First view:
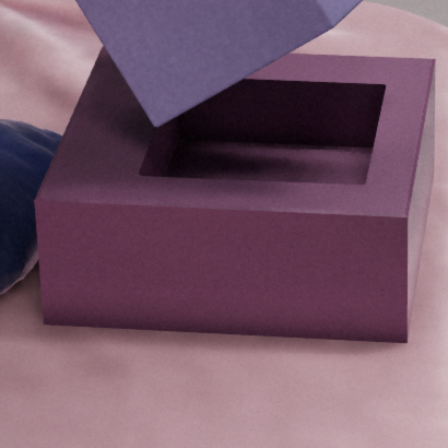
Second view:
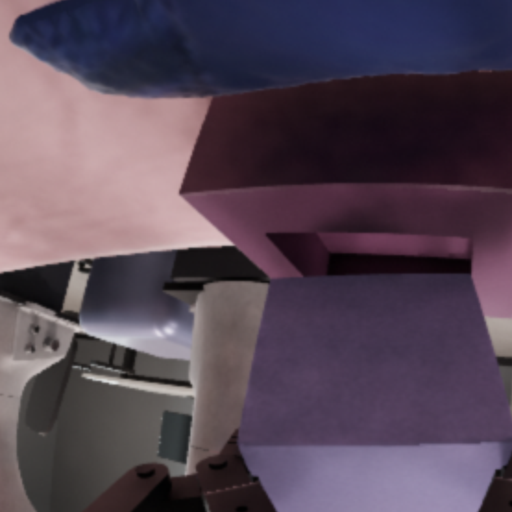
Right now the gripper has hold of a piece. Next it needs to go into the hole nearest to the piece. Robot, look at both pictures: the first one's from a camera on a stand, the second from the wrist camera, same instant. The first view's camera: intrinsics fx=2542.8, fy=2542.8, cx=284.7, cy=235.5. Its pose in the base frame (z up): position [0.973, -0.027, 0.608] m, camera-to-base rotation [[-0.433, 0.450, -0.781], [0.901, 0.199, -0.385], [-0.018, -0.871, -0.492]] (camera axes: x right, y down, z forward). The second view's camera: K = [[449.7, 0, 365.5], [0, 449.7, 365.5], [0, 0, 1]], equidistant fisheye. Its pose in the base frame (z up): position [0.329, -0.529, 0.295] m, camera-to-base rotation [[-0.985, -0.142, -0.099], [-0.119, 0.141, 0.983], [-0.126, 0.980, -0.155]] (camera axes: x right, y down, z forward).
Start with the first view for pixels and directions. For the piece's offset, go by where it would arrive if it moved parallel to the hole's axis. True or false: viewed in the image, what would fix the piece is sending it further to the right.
False
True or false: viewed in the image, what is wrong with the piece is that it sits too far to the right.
True
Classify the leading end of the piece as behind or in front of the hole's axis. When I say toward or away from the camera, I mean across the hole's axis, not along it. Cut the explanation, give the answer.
in front
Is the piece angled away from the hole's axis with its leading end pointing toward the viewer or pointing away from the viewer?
toward
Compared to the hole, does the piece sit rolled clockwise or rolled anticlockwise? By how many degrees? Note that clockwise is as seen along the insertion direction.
8 deg clockwise
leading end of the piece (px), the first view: (278, 48)
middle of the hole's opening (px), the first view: (266, 128)
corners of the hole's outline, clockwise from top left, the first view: (174, 76), (386, 84), (365, 185), (137, 175)
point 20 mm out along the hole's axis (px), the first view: (264, 73)
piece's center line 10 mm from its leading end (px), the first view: (261, 22)
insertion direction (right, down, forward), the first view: [0.02, 0.87, 0.49]
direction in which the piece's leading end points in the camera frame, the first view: [0.52, 0.84, 0.14]
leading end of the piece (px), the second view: (372, 346)
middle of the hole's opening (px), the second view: (380, 273)
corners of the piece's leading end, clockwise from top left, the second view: (270, 277), (471, 271), (451, 399), (297, 403)
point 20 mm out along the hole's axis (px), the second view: (374, 320)
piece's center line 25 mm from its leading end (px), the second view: (373, 394)
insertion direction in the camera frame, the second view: [0.13, -0.98, 0.16]
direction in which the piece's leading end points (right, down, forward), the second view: [-0.01, -0.72, 0.69]
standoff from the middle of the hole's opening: 29 mm
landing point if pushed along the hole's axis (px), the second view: (381, 277)
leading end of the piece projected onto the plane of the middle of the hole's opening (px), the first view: (279, 130)
